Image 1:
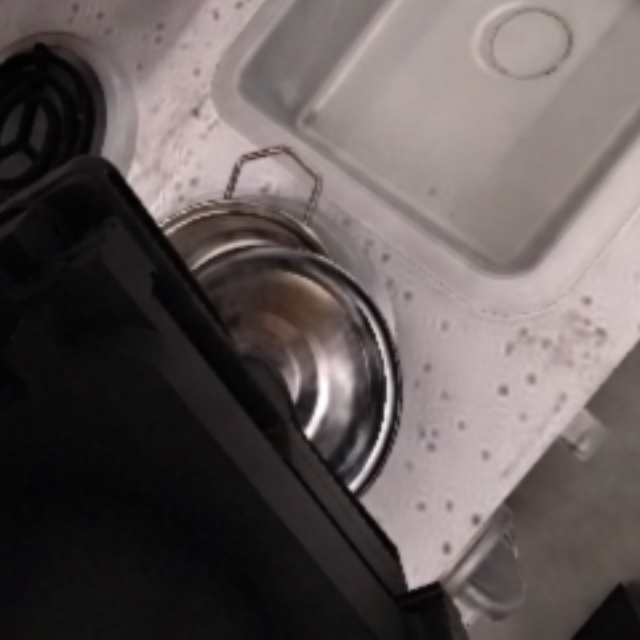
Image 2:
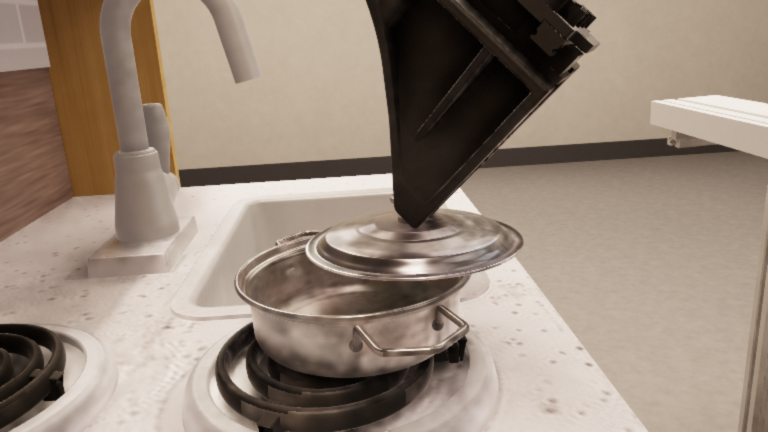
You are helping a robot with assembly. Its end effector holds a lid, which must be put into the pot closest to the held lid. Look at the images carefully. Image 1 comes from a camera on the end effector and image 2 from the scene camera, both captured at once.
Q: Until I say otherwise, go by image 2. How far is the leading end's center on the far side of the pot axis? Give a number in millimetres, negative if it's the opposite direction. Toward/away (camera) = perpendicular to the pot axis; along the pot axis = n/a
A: 1.6
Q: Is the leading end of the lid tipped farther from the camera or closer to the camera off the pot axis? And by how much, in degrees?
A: 1.1° closer
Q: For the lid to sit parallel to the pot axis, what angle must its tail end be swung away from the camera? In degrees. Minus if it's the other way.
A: -1.1
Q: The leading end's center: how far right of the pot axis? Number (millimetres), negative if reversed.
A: 25.8
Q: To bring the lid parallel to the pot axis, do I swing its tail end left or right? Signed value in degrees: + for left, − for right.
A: 0.1
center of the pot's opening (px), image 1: (216, 332)
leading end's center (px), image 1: (259, 381)
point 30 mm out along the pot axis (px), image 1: (175, 325)
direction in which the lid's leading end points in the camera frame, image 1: [0.39, 0.25, 0.88]
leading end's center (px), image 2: (413, 242)
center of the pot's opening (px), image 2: (353, 265)
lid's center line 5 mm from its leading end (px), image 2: (413, 231)
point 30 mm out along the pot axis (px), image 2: (349, 197)
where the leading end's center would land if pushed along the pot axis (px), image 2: (414, 261)
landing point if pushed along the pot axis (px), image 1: (268, 381)
